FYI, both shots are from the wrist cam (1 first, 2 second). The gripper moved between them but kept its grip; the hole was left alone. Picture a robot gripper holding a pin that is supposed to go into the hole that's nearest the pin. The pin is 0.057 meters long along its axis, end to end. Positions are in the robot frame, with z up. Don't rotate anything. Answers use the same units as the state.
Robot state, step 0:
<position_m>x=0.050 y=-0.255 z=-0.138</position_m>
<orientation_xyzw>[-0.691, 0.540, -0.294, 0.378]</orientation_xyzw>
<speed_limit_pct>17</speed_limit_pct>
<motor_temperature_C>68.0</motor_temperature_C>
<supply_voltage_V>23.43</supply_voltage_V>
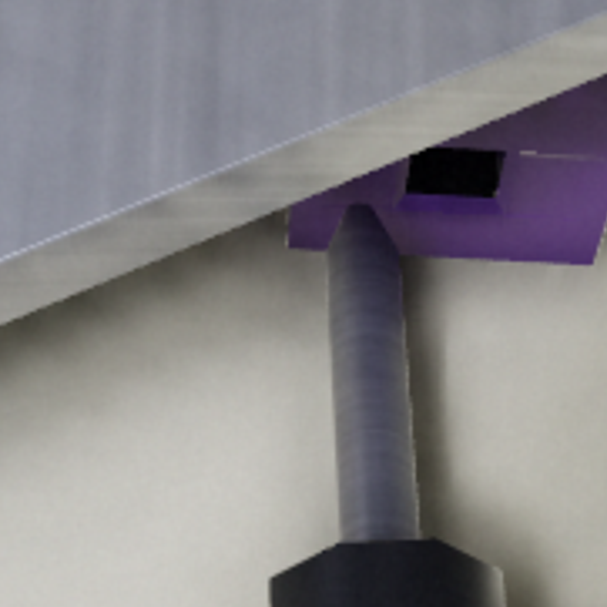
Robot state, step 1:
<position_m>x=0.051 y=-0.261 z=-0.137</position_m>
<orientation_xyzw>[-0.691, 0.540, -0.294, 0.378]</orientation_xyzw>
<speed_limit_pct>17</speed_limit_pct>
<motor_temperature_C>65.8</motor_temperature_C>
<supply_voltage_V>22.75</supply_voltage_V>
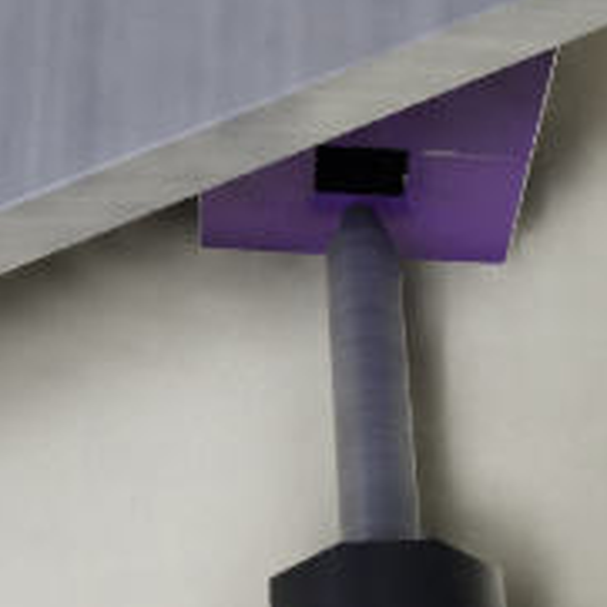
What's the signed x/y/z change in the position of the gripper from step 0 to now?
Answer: x=0.001 y=-0.006 z=0.001
